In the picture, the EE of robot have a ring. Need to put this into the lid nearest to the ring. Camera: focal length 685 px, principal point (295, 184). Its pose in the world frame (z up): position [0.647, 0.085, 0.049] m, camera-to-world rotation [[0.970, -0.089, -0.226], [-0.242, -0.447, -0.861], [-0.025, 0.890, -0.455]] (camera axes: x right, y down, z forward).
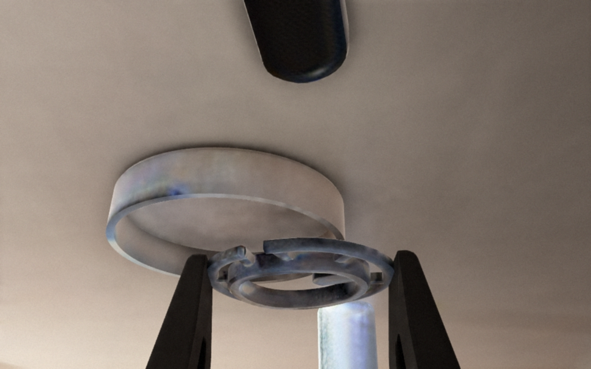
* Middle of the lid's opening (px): (227, 245)
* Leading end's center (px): (296, 269)
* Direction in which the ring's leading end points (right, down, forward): [0.00, -0.90, 0.43]
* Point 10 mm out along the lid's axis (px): (223, 293)
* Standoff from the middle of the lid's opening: 3 mm
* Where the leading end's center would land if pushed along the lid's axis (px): (296, 254)
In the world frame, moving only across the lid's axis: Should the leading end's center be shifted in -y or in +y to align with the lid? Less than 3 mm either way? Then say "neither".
+y
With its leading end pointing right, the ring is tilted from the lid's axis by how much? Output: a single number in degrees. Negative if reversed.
-1
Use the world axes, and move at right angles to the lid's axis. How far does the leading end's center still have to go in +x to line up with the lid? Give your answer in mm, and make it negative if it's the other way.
-13
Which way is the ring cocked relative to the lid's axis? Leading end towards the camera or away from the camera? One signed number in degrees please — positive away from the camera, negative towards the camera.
-1
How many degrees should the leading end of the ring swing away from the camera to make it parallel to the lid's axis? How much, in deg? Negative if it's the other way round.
1
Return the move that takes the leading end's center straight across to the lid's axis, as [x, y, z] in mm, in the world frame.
[-12.7, 7.2, 0.0]
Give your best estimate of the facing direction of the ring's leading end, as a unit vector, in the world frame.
[-0.01, 0.03, -1.00]
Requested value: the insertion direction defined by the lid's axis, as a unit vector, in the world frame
[0.00, 0.00, -1.00]
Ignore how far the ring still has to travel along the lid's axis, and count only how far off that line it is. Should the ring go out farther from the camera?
No
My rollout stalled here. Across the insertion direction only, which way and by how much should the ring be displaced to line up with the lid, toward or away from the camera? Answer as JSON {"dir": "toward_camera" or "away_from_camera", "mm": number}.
{"dir": "toward_camera", "mm": 3}
